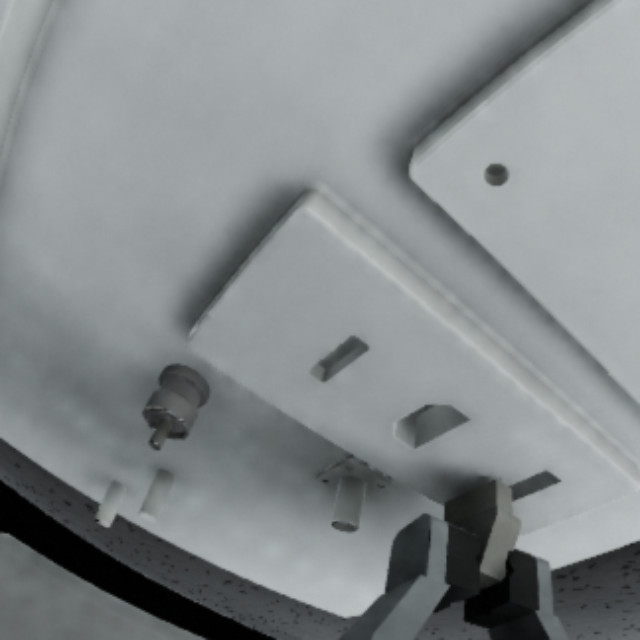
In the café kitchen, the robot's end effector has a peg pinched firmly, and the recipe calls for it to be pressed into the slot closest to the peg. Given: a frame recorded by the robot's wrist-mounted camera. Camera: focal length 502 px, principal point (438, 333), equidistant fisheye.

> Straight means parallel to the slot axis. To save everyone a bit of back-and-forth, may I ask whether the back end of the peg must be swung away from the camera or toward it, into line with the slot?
Away

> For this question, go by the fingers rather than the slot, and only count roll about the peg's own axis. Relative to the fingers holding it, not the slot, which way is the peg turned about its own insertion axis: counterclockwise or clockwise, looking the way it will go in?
Clockwise

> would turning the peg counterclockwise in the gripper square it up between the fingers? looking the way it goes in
yes

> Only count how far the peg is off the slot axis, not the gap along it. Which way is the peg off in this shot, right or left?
It's off to the left.
